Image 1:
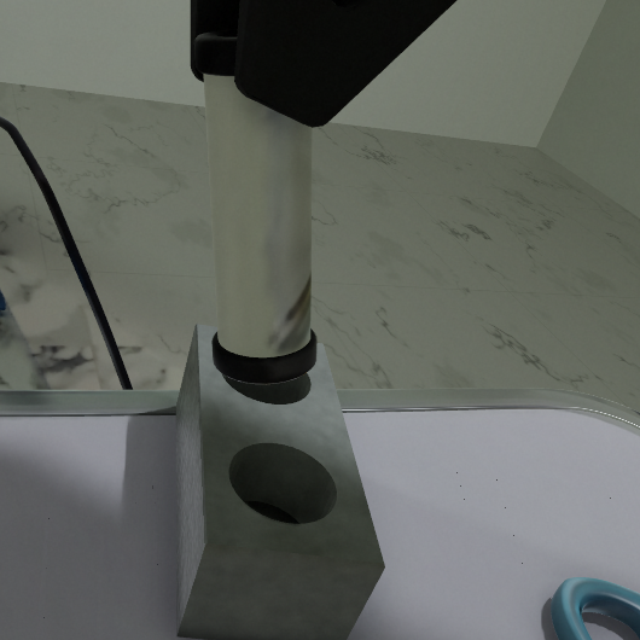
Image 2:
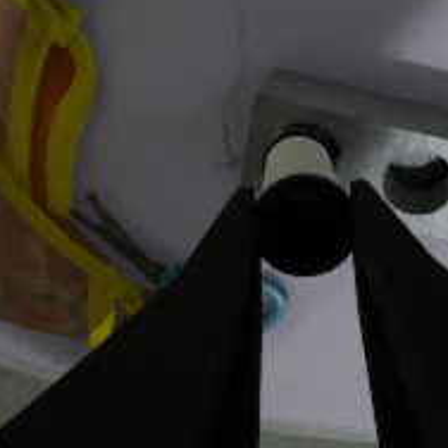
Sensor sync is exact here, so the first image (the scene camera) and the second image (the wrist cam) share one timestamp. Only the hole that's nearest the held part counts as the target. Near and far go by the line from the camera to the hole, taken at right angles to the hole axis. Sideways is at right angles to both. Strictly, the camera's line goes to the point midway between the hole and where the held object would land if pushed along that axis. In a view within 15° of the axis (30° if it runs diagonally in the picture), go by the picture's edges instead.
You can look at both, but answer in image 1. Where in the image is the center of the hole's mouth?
(282, 481)

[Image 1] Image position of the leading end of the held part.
(264, 360)

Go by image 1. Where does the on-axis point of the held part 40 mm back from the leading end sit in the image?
(260, 131)

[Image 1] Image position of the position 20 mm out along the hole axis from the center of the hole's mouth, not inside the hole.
(311, 405)

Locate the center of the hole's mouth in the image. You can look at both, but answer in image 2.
(305, 156)

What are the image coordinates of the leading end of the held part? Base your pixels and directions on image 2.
(298, 163)

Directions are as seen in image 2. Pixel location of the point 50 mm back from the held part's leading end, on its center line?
(296, 221)

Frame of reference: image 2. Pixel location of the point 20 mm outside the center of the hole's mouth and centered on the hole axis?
(292, 184)

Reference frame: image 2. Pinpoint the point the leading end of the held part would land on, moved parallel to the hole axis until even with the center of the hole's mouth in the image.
(316, 125)

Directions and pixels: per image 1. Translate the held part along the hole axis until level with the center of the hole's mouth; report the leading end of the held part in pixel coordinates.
(230, 470)

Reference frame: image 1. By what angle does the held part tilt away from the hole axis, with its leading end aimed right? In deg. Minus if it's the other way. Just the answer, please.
16

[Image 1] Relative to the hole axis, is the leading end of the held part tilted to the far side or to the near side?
Near side

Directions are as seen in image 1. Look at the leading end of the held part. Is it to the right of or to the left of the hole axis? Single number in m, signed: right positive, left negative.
-0.0107

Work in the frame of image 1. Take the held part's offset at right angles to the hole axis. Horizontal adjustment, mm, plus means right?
10.7 mm

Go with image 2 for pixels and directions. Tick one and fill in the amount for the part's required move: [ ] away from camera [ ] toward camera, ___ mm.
Away from camera, 10.9 mm
